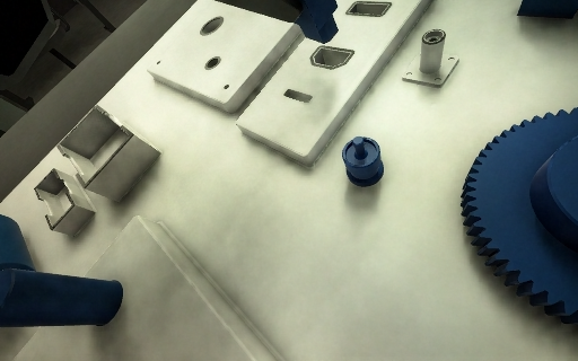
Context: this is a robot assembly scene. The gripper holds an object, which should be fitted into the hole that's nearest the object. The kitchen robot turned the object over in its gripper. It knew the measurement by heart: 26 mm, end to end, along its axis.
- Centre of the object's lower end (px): (320, 33)
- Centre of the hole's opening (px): (329, 57)
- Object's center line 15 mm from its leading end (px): (306, 4)
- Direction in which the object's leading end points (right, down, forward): [0.47, 0.32, 0.82]
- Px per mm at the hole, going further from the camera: 1.2
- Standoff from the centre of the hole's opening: 15.3 mm
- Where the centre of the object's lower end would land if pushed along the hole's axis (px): (327, 61)

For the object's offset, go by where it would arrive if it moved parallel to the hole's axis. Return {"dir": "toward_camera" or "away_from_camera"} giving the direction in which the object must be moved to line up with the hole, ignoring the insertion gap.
{"dir": "away_from_camera"}

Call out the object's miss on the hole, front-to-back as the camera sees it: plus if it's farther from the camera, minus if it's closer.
-2.5 mm

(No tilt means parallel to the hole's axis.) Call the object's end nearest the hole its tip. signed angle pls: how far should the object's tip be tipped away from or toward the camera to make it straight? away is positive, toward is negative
-6°

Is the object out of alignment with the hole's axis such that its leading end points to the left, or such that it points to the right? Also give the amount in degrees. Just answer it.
Right, 8°

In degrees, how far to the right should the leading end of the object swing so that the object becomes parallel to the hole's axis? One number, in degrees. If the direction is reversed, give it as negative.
-8
